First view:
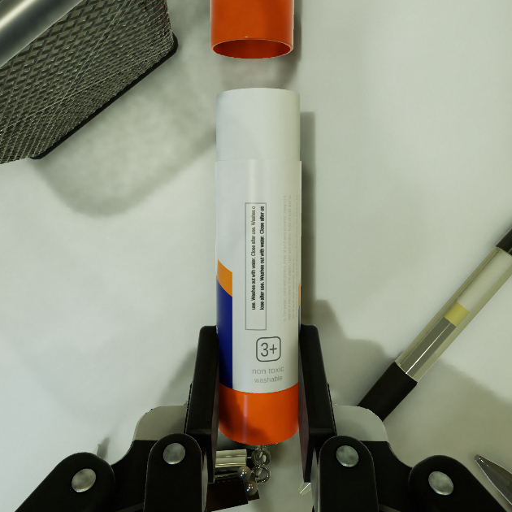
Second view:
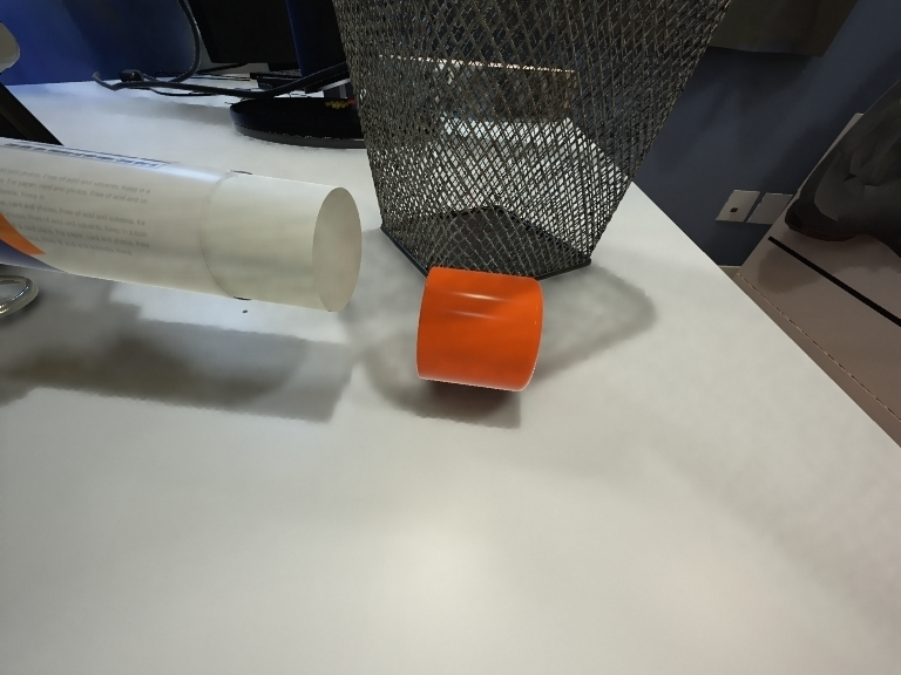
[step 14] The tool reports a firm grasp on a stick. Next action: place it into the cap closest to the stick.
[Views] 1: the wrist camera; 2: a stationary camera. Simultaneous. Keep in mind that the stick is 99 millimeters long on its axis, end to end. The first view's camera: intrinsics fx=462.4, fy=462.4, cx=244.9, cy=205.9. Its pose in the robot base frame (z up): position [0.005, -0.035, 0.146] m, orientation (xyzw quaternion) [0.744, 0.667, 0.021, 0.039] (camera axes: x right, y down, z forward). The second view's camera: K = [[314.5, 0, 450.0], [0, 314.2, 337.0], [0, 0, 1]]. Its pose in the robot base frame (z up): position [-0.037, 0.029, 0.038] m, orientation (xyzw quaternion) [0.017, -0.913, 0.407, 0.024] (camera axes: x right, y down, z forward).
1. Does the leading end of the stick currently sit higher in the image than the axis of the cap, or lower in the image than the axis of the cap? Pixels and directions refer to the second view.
Higher
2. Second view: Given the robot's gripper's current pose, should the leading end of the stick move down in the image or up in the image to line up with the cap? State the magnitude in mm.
13.3 mm down
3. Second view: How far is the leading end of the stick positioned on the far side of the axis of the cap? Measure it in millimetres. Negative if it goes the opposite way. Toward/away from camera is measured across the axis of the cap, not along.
-11.9
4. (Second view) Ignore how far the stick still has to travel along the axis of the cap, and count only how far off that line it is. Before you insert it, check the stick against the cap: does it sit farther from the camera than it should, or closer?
Closer
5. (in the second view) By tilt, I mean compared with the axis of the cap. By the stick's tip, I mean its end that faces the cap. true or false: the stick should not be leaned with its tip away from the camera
true
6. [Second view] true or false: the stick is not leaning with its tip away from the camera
false
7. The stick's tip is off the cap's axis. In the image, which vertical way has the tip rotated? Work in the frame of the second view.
Down
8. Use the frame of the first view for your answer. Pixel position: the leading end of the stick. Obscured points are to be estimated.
(258, 96)
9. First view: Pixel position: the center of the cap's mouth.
(251, 49)
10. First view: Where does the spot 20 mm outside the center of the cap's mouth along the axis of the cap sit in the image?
(251, 110)
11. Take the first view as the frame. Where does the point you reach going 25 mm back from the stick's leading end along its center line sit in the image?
(258, 181)
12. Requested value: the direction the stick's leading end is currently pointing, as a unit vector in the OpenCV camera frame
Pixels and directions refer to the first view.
[0.00, -1.00, -0.05]
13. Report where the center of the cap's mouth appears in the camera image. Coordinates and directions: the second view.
(427, 322)
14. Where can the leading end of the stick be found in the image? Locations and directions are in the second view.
(341, 252)
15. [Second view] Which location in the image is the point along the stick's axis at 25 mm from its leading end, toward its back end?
(224, 235)
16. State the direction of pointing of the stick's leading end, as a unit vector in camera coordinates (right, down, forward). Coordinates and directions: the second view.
[0.99, 0.15, -0.03]
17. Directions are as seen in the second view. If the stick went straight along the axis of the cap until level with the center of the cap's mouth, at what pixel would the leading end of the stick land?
(426, 262)
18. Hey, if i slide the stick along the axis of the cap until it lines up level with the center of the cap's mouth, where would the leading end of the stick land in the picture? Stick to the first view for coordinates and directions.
(258, 34)
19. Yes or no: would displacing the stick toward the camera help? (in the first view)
No
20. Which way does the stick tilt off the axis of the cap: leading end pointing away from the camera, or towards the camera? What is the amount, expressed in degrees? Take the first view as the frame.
2° away
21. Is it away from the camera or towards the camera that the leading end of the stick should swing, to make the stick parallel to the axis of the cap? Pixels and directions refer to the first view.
Towards
